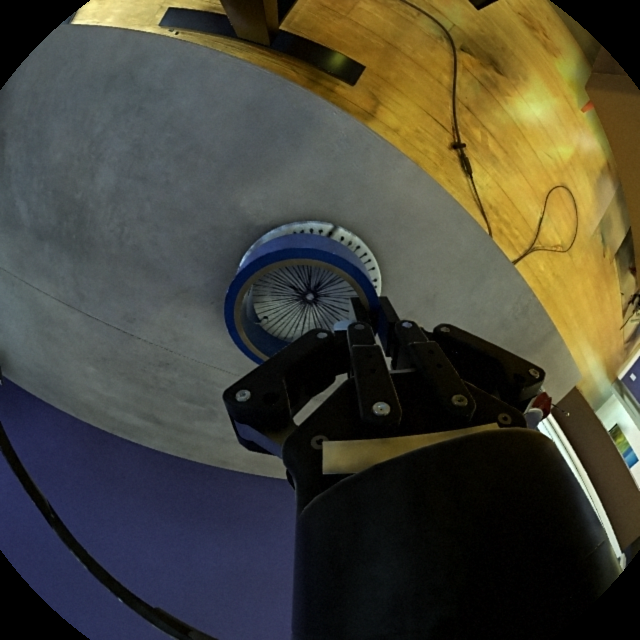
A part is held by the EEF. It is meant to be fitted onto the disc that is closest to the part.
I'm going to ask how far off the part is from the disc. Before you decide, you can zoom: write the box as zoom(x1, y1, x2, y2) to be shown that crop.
zoom(190, 160, 490, 460)
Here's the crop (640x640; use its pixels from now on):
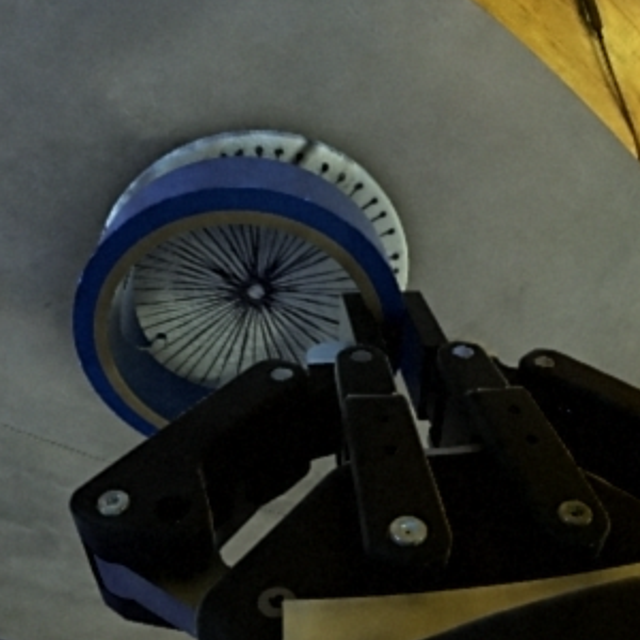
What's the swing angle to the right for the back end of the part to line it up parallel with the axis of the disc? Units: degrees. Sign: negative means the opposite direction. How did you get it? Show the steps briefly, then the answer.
Leading end at (241, 301)
20 mm back along its center line: (238, 338)
If it were straight, that would be at (246, 339)
The difference has a component of 7.2 px to the left
At about 3.5 px/mm, that's 7.2 / 3.5 = 2.1 mm
Its back end leans asin(2.1 / 20) = 6° that way, so its leading end points to the right
Final answer: 6
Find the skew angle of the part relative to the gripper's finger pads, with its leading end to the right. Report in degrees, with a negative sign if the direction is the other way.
0
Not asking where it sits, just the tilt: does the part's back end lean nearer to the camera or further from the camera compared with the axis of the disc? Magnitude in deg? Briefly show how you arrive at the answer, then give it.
Leading end at (241, 301)
20 mm back along its center line: (238, 338)
If it were straight, that would be at (246, 339)
The difference has a component of 1.5 px nearer to the camera
At about 2.82 px/mm, that's 1.5 / 2.82 = 0.5 mm
Its back end leans asin(0.5 / 20) = 1° that way, so its leading end points further from the camera
Final answer: 1 deg nearer
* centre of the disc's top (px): (254, 291)
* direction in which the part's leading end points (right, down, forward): [-0.02, -0.58, 0.81]
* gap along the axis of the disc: 6.6 mm
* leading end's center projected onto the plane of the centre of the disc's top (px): (239, 290)
